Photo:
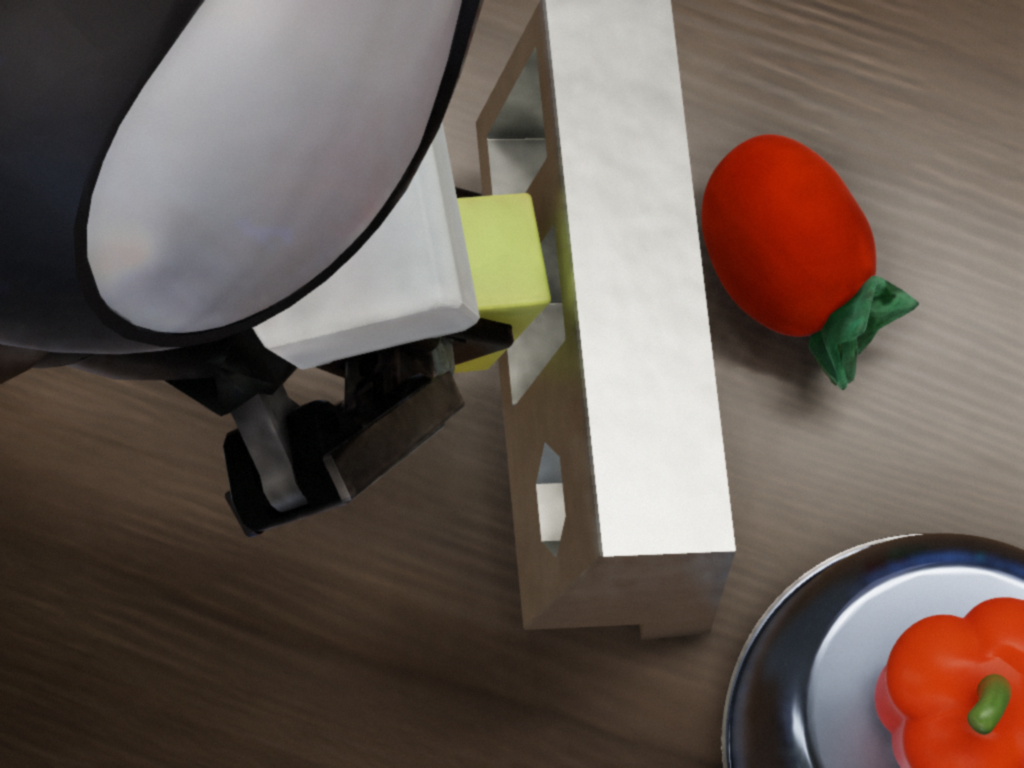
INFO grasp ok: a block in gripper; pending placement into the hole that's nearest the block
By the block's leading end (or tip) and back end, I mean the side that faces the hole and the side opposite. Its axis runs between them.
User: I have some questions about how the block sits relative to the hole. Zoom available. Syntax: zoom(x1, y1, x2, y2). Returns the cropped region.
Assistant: zoom(340, 30, 780, 470)
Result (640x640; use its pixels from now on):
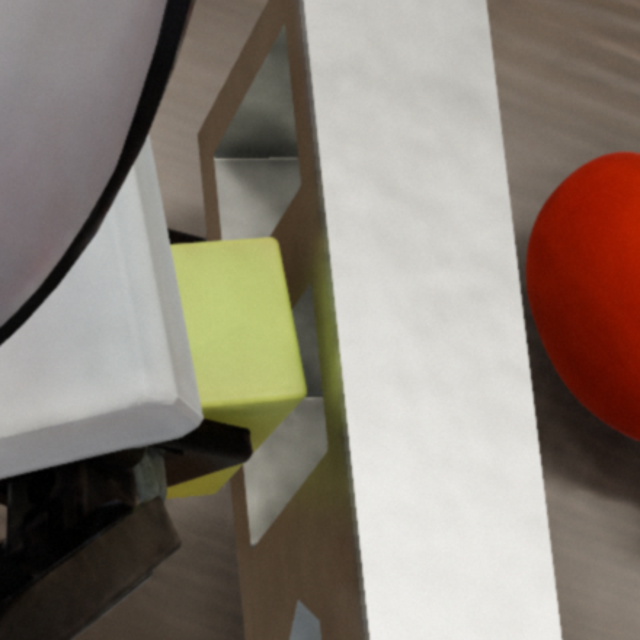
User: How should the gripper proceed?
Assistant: Swing the block's back end 4° up in the image and 4° farther from the camera, pivoting on its leading end. Move the block 0.0093 m down in the image and 0.0019 m closer to the camera. Then slide it straight in.
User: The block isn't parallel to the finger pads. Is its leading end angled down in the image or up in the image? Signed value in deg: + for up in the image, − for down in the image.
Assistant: -1
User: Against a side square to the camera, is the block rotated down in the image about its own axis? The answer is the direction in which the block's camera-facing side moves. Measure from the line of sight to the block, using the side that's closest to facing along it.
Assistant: No
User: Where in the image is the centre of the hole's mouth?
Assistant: (280, 420)
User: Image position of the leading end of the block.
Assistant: (248, 369)
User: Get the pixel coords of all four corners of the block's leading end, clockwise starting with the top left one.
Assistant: (278, 234), (310, 397), (219, 495), (191, 344)
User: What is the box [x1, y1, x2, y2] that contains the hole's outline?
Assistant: [236, 281, 328, 551]
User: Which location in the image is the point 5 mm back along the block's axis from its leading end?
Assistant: (221, 372)
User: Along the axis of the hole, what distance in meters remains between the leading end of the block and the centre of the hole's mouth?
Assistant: 0.0053 m
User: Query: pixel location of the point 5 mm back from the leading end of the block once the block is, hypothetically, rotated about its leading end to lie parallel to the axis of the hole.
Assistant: (221, 370)
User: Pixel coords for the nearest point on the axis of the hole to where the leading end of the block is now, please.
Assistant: (251, 421)
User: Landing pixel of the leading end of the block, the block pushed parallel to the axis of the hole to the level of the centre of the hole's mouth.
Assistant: (276, 369)
